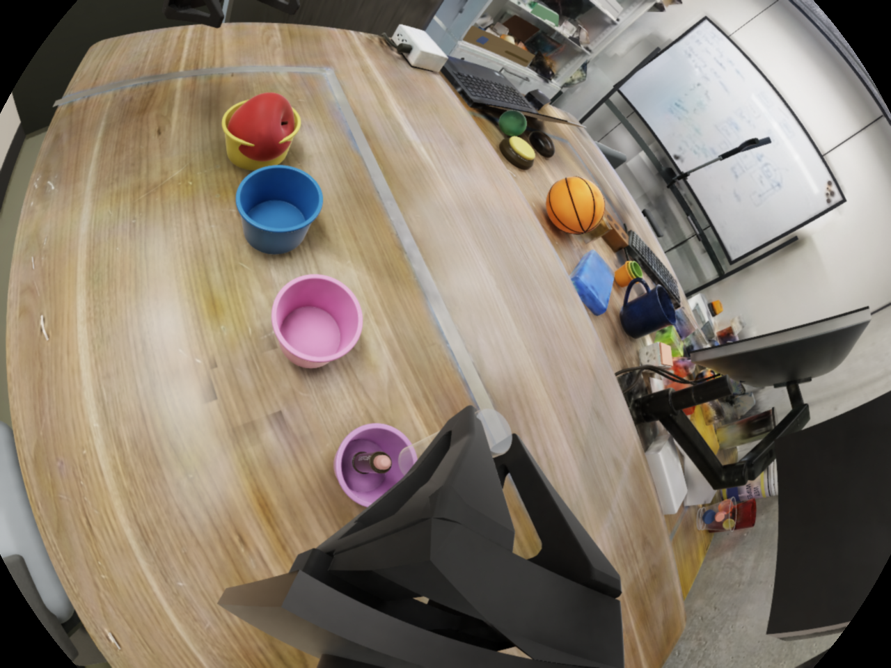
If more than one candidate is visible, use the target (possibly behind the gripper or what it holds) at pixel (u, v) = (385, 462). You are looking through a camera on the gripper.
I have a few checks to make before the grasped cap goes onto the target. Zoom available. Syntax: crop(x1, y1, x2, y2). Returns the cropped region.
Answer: crop(340, 410, 450, 520)
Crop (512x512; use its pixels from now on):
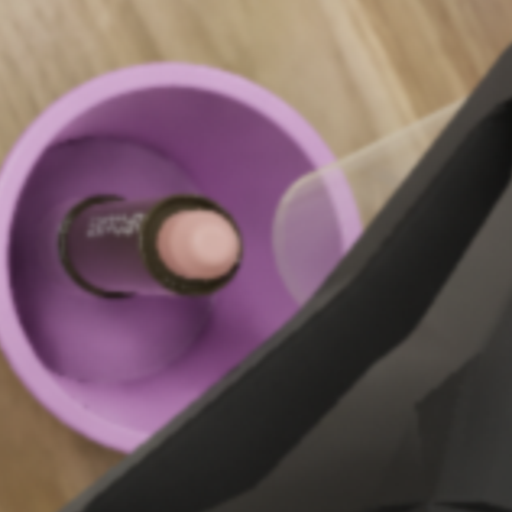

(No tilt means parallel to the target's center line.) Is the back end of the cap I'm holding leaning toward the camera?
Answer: No.

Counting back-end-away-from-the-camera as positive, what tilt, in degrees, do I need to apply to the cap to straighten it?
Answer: -7 degrees

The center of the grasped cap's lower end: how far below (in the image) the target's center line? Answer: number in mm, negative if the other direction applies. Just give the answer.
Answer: 1

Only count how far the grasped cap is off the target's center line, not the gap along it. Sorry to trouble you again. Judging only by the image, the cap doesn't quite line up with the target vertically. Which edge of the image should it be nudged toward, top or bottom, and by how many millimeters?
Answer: Top, 1 mm

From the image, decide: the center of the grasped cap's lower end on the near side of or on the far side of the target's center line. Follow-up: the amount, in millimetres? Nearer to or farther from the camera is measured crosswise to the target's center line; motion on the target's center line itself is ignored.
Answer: 3 mm to the near side

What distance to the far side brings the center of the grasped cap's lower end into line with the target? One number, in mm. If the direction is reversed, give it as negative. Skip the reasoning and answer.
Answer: 3

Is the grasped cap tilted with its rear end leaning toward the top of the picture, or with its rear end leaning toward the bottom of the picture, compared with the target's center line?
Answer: Up

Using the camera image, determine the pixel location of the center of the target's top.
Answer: (213, 244)

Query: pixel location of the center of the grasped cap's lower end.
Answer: (354, 251)

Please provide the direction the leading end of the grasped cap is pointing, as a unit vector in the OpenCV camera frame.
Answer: [-0.57, 0.48, 0.66]

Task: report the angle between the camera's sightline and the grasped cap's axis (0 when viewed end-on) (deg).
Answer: 33

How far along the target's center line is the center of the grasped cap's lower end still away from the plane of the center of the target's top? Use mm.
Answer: 54 mm

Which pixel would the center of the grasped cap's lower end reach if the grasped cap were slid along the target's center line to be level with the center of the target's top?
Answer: (194, 253)

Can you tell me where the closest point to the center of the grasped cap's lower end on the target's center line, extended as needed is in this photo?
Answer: (378, 239)
